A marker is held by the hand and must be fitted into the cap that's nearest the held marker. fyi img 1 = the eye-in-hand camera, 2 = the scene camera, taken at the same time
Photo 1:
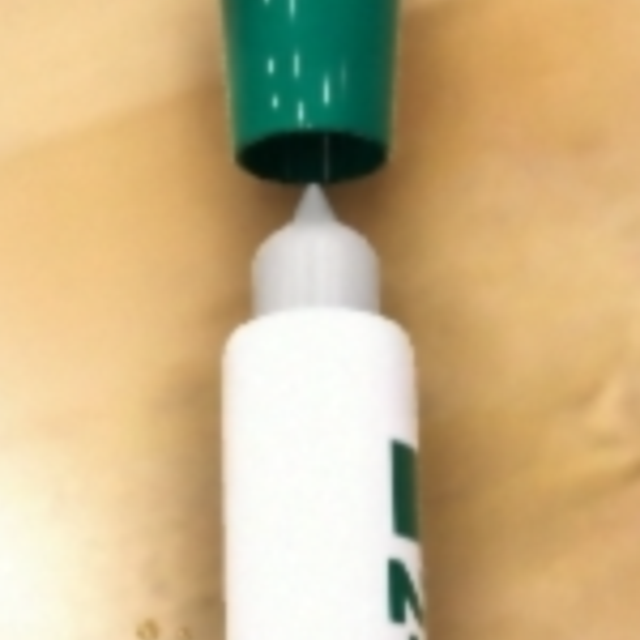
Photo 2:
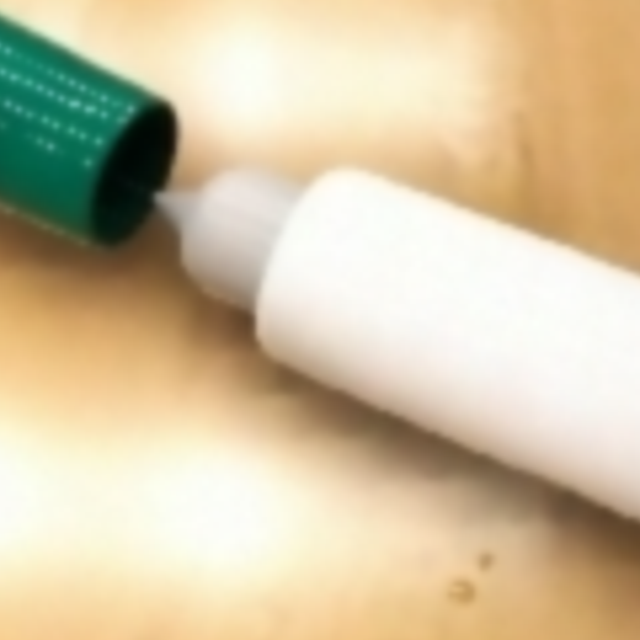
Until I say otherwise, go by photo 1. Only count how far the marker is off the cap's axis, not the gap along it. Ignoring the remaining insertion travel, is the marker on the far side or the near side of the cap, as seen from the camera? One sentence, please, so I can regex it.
It is on the far side.
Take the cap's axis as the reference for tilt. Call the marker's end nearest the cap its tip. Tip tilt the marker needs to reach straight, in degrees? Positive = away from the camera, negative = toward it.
-3°
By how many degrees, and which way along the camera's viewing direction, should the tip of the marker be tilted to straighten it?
3° toward the camera
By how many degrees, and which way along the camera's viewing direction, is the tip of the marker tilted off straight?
3° away from the camera
